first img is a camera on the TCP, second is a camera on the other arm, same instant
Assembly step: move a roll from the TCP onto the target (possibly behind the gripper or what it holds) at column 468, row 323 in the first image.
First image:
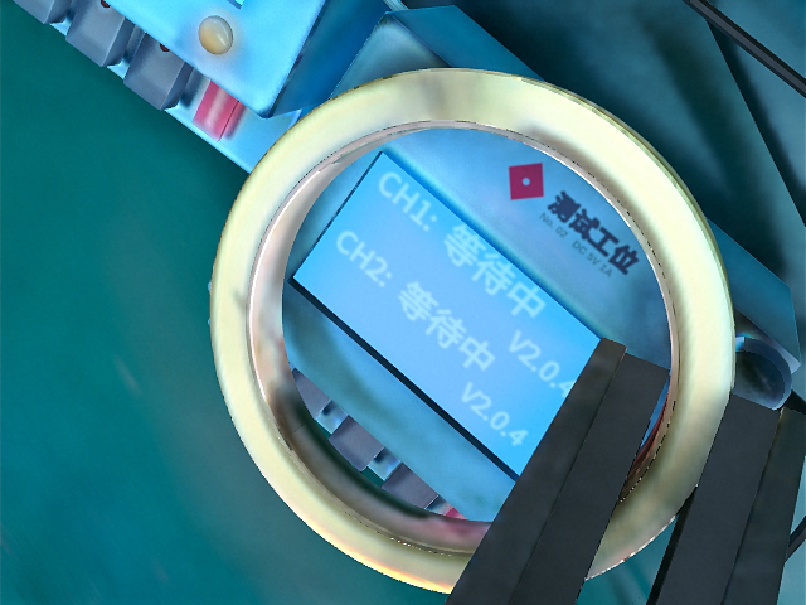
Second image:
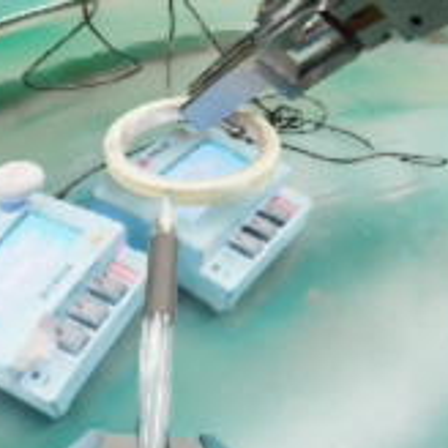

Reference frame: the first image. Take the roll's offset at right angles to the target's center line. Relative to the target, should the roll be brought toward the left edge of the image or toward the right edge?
It should be brought toward the left edge.
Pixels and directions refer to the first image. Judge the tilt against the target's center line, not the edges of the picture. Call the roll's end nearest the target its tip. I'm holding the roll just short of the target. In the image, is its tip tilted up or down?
Down
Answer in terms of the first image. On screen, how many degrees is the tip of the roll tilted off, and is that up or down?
7°, down
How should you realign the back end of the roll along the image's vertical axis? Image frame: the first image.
Tilt it down
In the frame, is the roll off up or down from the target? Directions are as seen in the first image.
up
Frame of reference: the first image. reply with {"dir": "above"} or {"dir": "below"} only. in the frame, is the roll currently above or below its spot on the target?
{"dir": "above"}
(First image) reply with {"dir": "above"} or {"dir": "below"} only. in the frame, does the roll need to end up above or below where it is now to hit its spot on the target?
{"dir": "below"}
